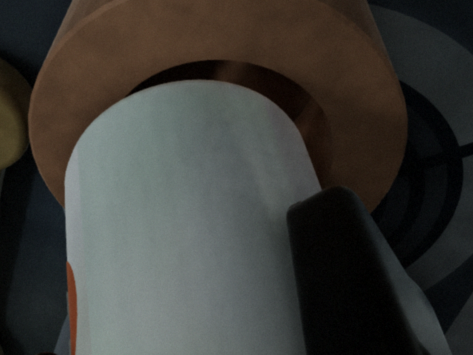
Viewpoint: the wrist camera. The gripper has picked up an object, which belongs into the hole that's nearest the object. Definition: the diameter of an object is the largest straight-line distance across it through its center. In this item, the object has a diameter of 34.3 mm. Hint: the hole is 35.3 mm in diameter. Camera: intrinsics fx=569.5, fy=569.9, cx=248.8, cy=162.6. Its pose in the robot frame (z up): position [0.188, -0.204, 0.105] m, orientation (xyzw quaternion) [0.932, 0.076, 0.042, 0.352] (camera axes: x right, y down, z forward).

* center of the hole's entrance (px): (220, 158)
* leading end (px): (188, 173)
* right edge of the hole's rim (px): (332, 163)
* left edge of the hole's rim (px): (105, 152)
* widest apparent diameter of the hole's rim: 228 px
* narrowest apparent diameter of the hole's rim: 173 px
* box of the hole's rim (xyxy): [105, 59, 333, 233]
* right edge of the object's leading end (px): (299, 164)
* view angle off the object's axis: 42°
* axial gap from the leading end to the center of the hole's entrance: 5 mm
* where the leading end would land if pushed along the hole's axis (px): (190, 149)
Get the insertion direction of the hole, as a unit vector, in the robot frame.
[0.00, 0.00, -1.00]
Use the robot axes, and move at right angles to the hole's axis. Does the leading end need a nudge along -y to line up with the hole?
yes
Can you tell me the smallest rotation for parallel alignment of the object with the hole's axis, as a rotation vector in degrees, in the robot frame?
[2, -11, 0]
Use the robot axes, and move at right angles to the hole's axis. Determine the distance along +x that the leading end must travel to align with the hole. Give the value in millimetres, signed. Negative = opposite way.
5
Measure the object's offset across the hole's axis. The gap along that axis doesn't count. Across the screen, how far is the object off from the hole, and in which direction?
5 mm to the left
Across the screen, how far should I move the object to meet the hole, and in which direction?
5 mm to the right
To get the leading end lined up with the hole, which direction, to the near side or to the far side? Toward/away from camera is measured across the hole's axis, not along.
far side
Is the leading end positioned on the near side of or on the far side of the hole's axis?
near side
